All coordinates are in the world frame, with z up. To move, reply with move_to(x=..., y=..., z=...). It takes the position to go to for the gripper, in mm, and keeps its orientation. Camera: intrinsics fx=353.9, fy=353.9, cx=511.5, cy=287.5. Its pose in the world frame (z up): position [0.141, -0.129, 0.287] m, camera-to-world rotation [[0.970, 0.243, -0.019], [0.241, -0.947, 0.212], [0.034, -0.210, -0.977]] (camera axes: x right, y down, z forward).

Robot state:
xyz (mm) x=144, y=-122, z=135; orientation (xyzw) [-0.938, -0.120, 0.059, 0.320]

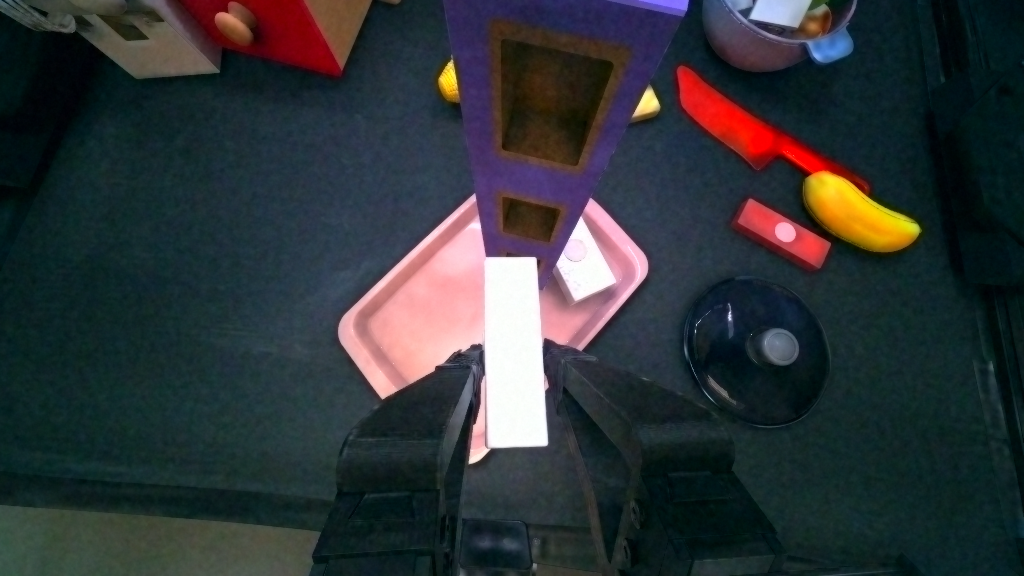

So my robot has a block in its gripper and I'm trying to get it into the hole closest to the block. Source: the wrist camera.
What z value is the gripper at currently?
135 mm
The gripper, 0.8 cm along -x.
move_to(x=136, y=-122, z=135)
